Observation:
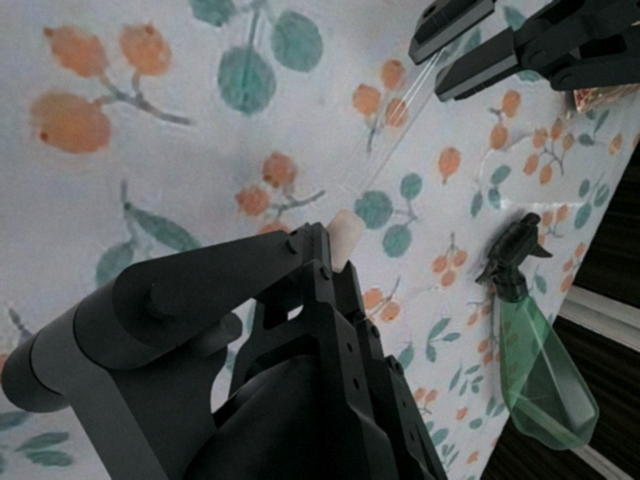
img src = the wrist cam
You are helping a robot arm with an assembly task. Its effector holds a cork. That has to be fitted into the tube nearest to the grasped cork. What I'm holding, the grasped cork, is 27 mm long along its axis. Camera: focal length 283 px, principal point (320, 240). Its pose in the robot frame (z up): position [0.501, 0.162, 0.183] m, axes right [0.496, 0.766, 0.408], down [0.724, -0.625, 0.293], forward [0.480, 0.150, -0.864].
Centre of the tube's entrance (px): (346, 189)
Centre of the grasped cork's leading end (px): (352, 218)
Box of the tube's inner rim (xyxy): [333, 179, 359, 198]
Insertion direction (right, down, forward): [0.56, -0.83, -0.01]
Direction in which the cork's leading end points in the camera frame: [0.55, -0.79, 0.27]
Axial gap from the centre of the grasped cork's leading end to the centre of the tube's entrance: 12.7 mm
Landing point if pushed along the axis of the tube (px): (366, 198)
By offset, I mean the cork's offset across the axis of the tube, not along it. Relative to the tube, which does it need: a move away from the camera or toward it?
away
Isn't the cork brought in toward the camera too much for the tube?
Yes
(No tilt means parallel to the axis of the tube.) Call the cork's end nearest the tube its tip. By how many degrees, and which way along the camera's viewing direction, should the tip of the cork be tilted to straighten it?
16.2° toward the camera
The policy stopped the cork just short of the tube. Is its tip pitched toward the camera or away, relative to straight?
Its tip is pitched away from the camera.
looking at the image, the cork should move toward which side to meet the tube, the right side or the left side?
the left side
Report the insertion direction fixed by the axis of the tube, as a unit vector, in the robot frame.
[-0.33, 0.94, 0.00]
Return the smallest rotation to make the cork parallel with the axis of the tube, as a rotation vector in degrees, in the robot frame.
[13, 4, 9]
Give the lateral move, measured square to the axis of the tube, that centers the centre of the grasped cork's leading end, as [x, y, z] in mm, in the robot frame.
[-4.1, -1.4, -14.8]
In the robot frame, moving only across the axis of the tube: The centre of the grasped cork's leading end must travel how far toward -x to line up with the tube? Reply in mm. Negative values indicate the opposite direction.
4.1
